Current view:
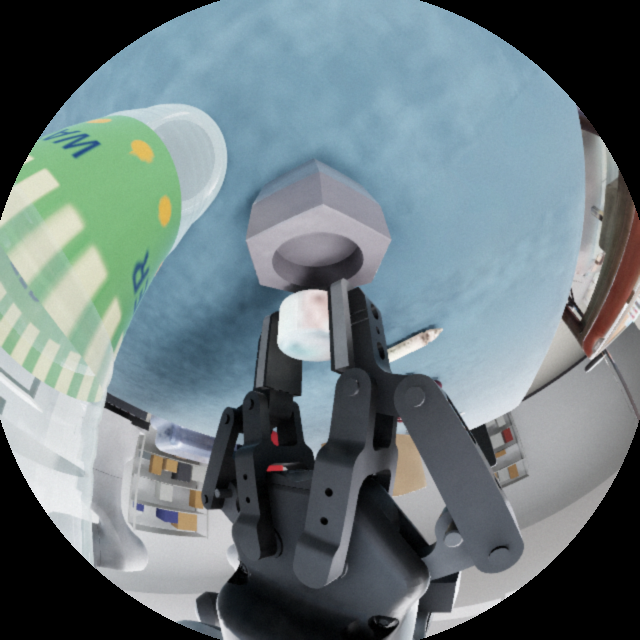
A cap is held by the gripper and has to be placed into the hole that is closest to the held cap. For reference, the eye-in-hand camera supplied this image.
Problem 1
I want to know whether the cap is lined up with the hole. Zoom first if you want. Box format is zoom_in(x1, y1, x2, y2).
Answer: zoom_in(240, 210, 410, 380)
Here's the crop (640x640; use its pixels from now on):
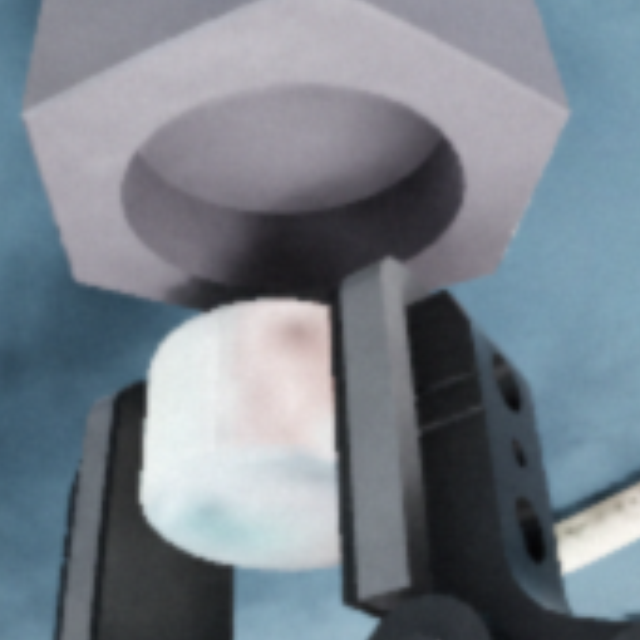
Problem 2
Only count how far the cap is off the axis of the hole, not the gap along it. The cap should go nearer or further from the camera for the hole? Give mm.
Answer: Nearer, 23.8 mm.
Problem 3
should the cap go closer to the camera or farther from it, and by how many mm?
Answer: closer to the camera, 23.8 mm
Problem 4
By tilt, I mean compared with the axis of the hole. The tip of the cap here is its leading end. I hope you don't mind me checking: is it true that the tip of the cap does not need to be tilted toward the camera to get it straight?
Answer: No
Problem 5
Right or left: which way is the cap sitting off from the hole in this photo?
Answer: left
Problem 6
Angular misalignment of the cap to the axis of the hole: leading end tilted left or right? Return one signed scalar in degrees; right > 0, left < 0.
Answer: +3
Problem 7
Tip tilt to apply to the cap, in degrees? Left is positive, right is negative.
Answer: +3°
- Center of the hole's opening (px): (294, 202)
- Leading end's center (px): (280, 377)
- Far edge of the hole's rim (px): (297, 289)
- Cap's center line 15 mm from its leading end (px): (277, 485)
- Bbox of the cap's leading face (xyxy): [152, 293, 409, 442]
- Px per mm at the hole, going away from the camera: 5.6
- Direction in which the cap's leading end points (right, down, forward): [0.01, -0.84, 0.54]
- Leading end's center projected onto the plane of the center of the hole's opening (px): (277, 313)
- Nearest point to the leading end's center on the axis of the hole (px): (298, 275)
